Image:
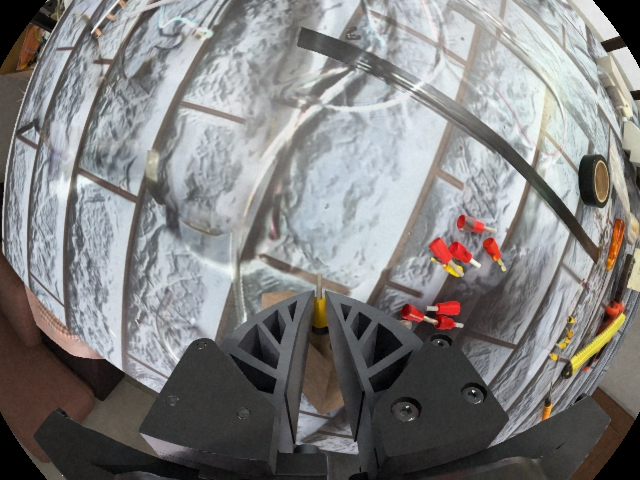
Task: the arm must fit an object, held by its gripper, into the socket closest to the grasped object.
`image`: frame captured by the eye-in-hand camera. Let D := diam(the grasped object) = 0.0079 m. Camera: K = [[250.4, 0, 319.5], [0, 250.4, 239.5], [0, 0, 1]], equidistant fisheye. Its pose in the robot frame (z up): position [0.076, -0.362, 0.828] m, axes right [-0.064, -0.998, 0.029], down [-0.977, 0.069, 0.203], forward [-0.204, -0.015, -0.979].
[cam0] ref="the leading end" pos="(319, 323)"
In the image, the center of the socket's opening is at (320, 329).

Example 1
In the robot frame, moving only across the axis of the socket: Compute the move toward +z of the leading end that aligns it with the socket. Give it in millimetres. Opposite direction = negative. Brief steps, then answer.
Move to the right ≈ 0.6 mm, along [-0.18, -0.98, 0.10]
Move further from the camera ≈ -0.3 mm, along [-0.02, -0.10, -0.99]
z: 0.6 × 0.1 + -0.3 × -0.99 = 0.4 mm
=> +0.4
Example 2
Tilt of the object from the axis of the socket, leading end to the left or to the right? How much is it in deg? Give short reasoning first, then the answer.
Leading end at (319, 323)
20 mm back along its center line: (318, 288)
If it were straight, that would be at (324, 287)
The difference has a component of 5.7 px to the left
At about 2.14 px/mm, that's 5.7 / 2.14 = 2.7 mm
Its rear end leans asin(2.7 / 20) = 8° that way, so its leading end points to the right
=> right, 8 degrees
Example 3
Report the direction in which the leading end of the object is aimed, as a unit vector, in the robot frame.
[-1.00, 0.04, -0.07]
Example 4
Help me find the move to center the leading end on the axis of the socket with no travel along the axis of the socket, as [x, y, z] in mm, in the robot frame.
[-0.1, -0.6, 0.4]
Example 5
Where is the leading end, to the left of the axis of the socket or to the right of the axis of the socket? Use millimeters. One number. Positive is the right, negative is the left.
-0.6
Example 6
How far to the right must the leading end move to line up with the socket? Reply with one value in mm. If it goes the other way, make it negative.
+0.6
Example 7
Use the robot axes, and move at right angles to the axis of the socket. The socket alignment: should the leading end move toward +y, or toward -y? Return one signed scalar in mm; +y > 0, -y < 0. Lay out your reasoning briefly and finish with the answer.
Move to the right ≈ 0.6 mm, along [-0.18, -0.98, 0.10]
Move further from the camera ≈ -0.3 mm, along [-0.02, -0.10, -0.99]
y: 0.6 × -0.98 + -0.3 × -0.1 = -0.6 mm
=> -0.6
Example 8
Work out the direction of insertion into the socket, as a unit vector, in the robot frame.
[-0.98, 0.18, 0.00]
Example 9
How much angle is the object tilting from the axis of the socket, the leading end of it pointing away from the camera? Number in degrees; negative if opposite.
+5
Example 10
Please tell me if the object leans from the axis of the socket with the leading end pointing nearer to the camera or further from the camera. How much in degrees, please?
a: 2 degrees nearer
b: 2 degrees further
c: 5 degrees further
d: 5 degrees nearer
c
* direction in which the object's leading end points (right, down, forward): [0.02, 0.96, 0.27]
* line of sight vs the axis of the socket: 58 degrees
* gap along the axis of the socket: 2.9 mm
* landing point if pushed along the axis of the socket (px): (319, 328)
